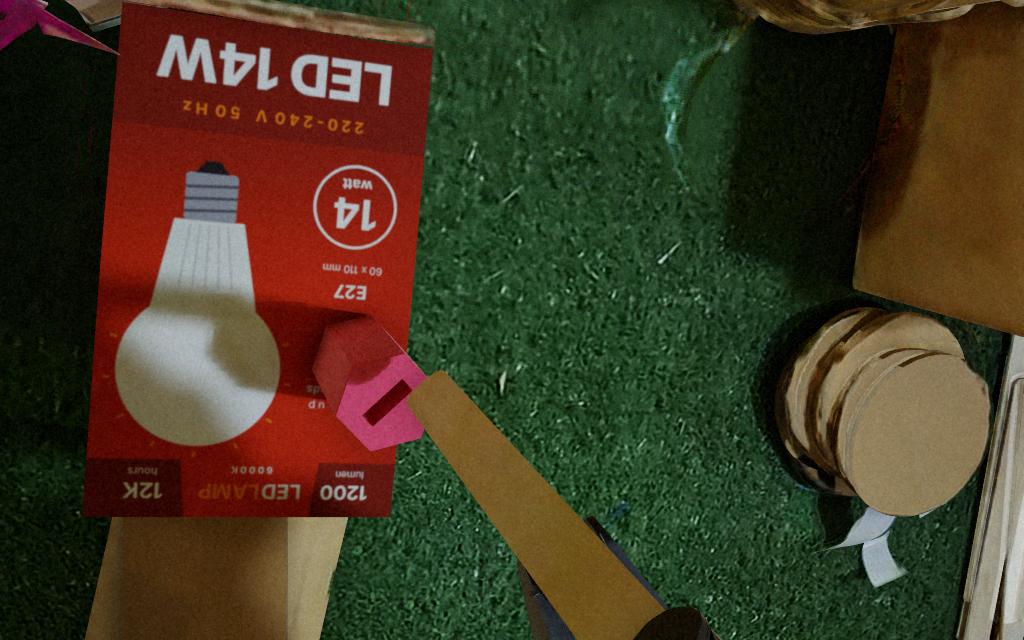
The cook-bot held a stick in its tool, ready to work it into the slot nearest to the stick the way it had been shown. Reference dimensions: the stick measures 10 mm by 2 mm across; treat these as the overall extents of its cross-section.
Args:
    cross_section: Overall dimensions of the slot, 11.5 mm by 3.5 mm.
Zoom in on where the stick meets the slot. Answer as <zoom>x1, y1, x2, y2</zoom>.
<zoom>310, 260, 490, 440</zoom>
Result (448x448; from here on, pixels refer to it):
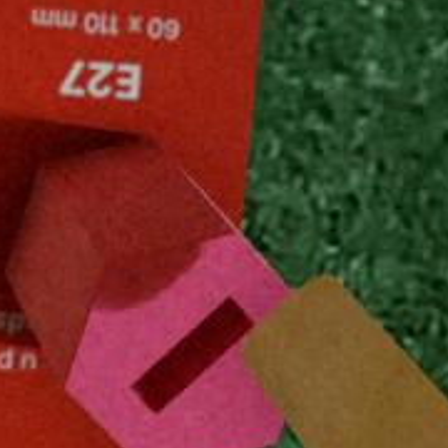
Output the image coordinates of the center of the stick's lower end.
x=285, y=314
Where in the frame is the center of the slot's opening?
x=192, y=355
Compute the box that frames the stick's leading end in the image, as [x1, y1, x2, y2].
[237, 270, 333, 358]
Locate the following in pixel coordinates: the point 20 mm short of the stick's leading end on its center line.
x=347, y=389
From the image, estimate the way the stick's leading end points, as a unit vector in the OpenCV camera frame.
[-0.30, -0.22, 0.93]
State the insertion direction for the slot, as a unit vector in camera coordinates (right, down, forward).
[-0.29, -0.20, 0.93]
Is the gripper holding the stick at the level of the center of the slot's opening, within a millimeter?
No
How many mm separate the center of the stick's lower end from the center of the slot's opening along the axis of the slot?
11.5 mm
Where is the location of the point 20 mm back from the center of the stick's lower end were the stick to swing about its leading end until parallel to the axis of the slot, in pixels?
x=344, y=384
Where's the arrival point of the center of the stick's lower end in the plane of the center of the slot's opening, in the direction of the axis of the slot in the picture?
x=256, y=279
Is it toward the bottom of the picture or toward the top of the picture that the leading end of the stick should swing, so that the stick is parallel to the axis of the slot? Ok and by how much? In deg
1° down
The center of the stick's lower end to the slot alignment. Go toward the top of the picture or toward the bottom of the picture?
Down
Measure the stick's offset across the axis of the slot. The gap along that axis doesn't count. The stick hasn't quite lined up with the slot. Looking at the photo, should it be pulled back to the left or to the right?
It should be pulled back to the left.
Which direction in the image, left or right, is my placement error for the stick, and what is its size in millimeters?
Right, 5.6 mm
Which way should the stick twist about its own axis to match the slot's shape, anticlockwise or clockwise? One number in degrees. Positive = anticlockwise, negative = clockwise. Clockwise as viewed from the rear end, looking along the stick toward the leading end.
+1
